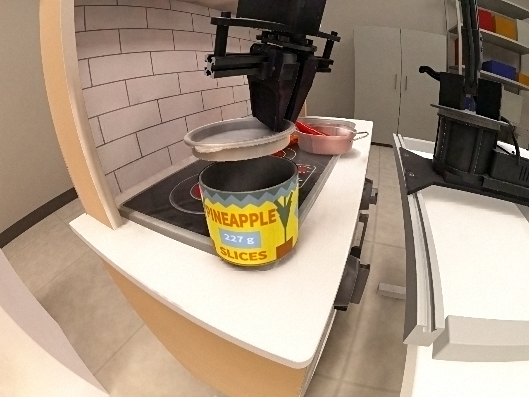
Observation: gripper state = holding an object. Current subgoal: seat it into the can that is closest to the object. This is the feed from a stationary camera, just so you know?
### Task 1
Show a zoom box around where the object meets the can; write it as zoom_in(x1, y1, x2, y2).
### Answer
zoom_in(170, 50, 350, 230)
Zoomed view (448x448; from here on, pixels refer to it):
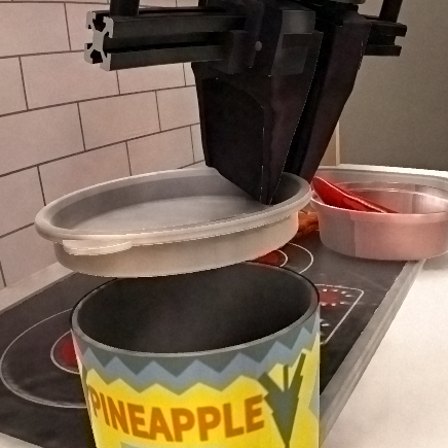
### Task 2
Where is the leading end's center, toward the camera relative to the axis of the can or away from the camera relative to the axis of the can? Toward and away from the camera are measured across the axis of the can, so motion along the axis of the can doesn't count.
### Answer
Toward
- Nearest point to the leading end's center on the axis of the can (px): (186, 231)
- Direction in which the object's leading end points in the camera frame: [0.08, 0.86, 0.50]
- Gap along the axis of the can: 17.6 mm
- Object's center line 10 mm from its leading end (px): (171, 192)
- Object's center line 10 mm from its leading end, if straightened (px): (171, 192)
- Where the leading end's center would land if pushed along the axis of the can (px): (183, 301)
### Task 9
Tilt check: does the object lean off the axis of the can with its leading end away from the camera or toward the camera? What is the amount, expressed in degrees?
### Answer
Away, 1°
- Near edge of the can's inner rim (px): (200, 351)
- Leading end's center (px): (175, 233)
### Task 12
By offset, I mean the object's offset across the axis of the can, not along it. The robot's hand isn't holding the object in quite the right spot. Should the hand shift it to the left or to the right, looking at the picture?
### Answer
It should shift it to the right.
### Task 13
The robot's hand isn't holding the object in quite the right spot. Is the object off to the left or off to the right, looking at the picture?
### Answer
It's off to the left.
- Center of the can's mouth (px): (193, 298)
